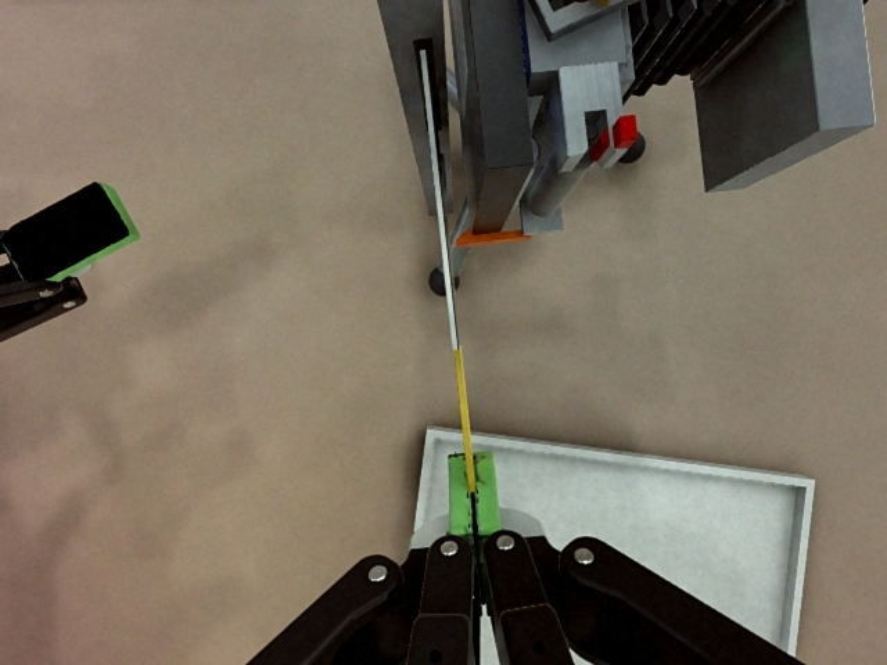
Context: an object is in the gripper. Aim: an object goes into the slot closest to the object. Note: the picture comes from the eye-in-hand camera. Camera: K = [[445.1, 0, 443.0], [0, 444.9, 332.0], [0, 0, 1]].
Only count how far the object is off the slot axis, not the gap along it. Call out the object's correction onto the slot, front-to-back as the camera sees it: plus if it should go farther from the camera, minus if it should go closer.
-1.8 mm
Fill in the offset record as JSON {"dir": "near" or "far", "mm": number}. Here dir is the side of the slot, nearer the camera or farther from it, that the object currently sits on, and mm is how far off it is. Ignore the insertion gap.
{"dir": "far", "mm": 1.8}
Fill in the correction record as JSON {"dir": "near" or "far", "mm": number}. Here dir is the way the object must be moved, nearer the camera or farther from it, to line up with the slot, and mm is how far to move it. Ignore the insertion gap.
{"dir": "near", "mm": 1.8}
